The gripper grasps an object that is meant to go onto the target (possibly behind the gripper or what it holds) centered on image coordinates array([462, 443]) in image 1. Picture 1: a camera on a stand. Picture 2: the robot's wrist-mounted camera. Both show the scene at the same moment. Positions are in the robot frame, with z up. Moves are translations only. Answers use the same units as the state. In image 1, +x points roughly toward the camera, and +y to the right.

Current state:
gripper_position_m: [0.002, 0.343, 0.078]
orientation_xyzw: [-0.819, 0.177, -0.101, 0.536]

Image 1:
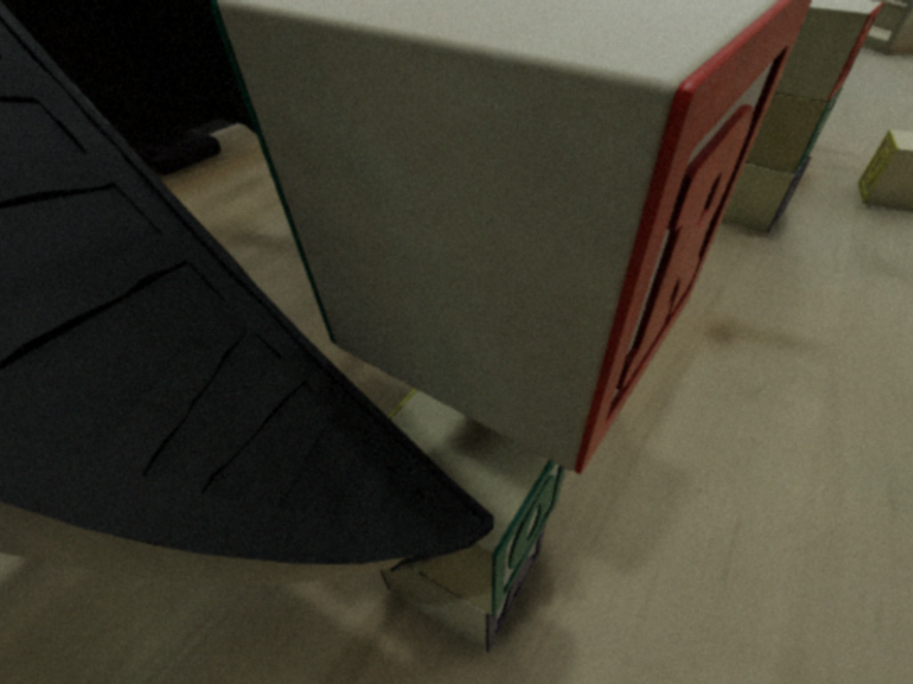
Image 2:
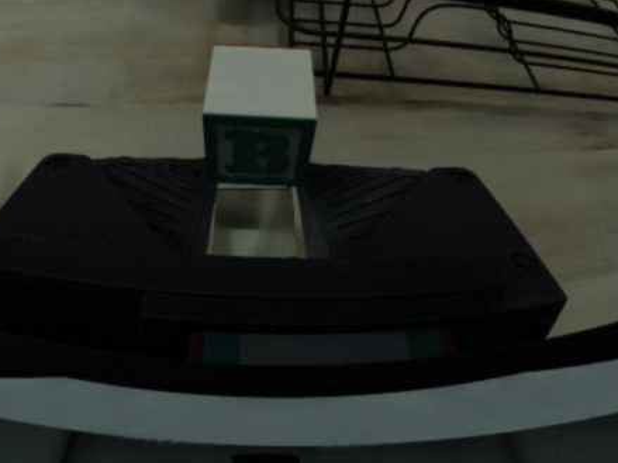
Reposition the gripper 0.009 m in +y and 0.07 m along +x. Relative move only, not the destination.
[0.070, 0.009, 0.000]
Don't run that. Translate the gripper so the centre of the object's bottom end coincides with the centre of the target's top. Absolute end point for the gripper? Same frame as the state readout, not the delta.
[-0.002, 0.334, 0.047]
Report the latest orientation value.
[-0.819, 0.177, -0.101, 0.536]
